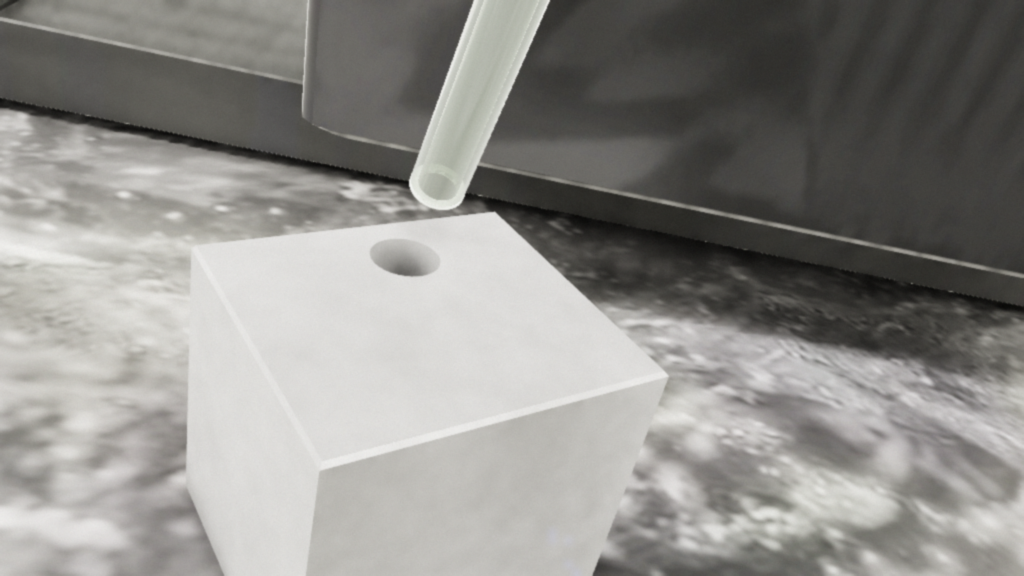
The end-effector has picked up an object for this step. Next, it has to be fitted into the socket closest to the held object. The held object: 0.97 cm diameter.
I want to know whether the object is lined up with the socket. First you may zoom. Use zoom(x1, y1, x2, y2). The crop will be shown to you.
zoom(160, 0, 600, 440)
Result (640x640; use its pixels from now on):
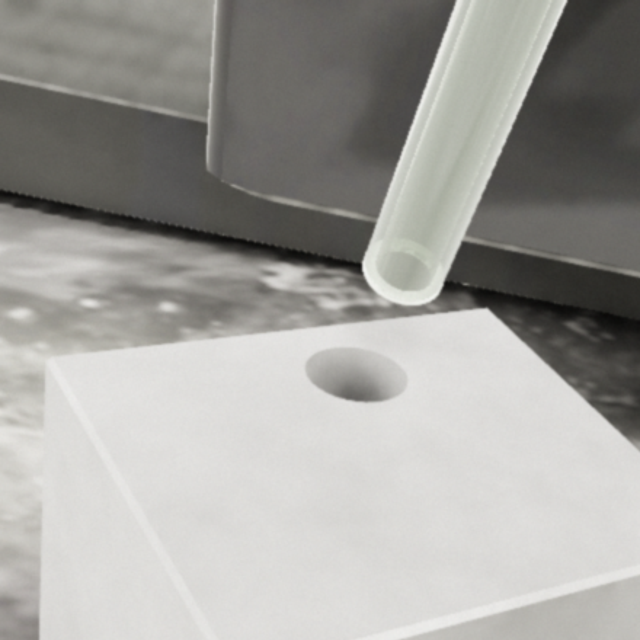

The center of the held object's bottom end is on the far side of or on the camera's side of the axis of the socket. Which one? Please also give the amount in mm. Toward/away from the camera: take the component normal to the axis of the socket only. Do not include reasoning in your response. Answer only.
far side, 7 mm

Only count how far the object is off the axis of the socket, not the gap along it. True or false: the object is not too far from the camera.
False

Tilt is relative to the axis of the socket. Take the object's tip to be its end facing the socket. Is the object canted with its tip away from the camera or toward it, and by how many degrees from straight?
Tip away from the camera, 19.6°

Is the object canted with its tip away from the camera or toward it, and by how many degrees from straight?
Tip away from the camera, 19.6°

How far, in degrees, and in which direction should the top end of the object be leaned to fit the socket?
7.7° to the left

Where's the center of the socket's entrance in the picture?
(356, 373)

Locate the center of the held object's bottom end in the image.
(402, 273)

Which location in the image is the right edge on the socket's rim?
(408, 383)

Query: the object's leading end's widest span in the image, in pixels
83 px

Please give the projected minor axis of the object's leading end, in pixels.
58 px

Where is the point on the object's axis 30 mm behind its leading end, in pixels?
(480, 78)

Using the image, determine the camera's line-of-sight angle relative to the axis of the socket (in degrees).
59.2°

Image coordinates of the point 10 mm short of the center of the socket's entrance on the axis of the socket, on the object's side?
(369, 299)

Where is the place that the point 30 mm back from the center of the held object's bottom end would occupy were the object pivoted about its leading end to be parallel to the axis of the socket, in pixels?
(448, 24)

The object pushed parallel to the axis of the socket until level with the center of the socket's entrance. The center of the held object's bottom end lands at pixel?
(388, 350)

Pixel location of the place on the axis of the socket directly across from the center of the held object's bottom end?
(370, 294)
